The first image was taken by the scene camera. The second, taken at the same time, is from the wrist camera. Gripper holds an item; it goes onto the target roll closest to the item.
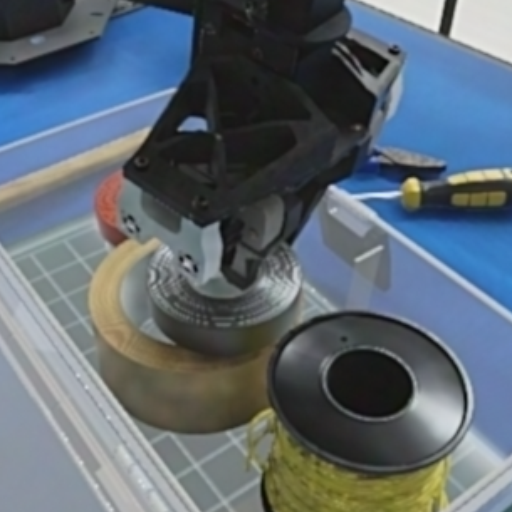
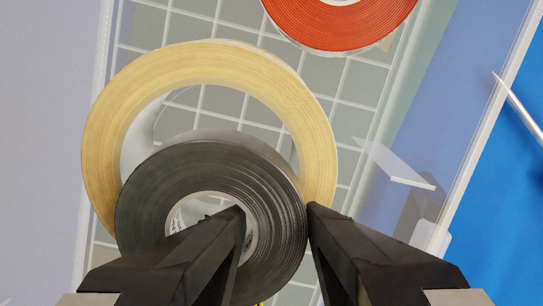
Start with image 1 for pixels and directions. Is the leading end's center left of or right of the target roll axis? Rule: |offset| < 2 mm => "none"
Right
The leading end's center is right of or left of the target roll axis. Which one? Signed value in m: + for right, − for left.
0.0144
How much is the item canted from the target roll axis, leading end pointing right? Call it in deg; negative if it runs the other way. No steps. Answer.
0.7
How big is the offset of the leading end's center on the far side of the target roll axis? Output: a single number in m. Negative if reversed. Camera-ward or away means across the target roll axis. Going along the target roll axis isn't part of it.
-0.0093
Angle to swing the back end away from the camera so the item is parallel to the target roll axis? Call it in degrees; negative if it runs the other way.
0.3
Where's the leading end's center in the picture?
(224,298)
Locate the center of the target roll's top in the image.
(196,289)
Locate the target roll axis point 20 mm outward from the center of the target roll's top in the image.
(195,260)
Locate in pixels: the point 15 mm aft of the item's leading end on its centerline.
(224,277)
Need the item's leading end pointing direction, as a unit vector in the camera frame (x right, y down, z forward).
[0.02, 0.75, 0.66]
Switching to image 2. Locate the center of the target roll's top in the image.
(210,174)
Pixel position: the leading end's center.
(217,211)
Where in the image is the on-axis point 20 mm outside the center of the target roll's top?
(203,193)
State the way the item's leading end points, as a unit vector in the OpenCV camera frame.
[0.00, -0.30, 0.95]
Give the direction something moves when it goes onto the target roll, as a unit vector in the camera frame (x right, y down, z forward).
[-0.01, -0.31, 0.95]
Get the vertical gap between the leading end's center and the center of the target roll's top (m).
0.0017 m
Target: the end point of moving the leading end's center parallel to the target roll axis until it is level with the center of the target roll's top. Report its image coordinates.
(218,209)
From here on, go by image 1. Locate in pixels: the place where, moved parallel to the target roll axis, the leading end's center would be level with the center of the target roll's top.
(224,301)
